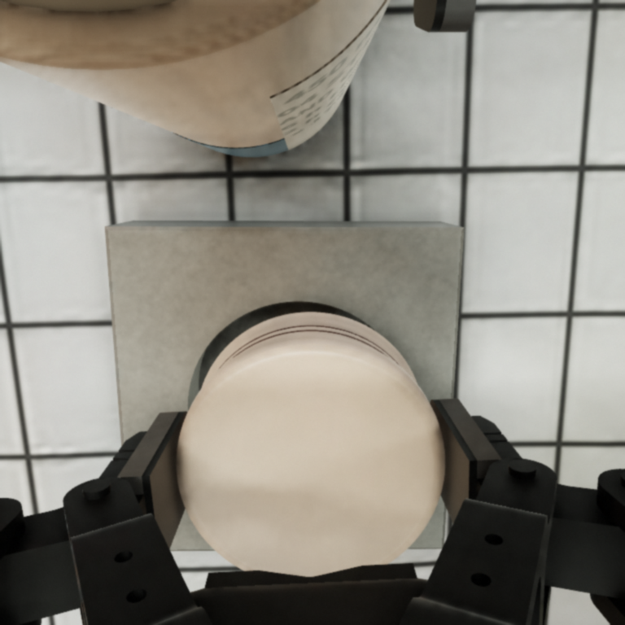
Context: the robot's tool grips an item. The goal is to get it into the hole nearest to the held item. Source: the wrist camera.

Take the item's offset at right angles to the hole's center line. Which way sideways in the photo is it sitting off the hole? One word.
right

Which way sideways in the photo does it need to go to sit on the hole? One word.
left

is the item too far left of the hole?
no
